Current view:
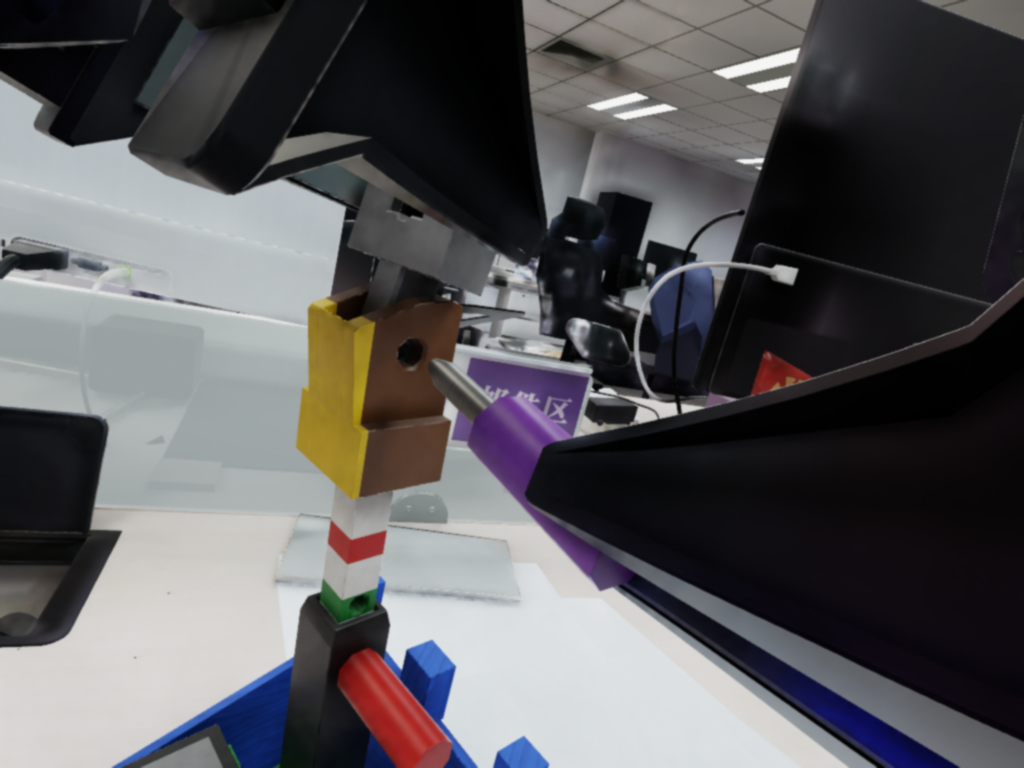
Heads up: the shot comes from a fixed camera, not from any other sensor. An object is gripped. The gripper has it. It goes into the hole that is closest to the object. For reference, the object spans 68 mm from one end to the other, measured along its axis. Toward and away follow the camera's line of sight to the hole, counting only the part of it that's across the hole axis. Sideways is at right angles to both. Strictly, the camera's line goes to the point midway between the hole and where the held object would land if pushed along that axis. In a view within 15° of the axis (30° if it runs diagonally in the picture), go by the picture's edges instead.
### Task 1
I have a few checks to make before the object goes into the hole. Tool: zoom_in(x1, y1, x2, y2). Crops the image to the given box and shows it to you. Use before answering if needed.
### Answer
zoom_in(340, 280, 540, 480)
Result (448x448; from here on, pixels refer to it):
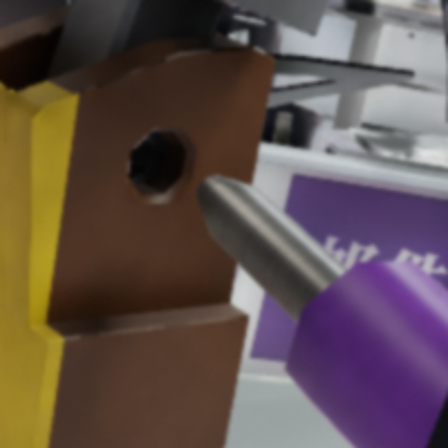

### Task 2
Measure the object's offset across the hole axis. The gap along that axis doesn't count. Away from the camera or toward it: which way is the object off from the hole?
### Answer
toward

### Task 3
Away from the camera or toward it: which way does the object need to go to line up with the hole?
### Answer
away

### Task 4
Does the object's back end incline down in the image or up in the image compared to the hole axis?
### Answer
Down

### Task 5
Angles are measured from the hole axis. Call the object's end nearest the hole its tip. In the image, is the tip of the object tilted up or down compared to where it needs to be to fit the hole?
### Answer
up

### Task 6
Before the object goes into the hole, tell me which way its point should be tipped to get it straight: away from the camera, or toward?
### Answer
Toward

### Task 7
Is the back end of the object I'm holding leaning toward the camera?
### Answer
Yes.
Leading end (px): (211, 190)
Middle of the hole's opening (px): (161, 165)
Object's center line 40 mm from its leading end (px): (423, 392)
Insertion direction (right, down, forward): [-0.68, -0.34, 0.65]
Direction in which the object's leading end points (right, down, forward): [-0.55, -0.46, 0.70]
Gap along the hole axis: 10 mm
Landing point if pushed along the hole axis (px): (157, 161)
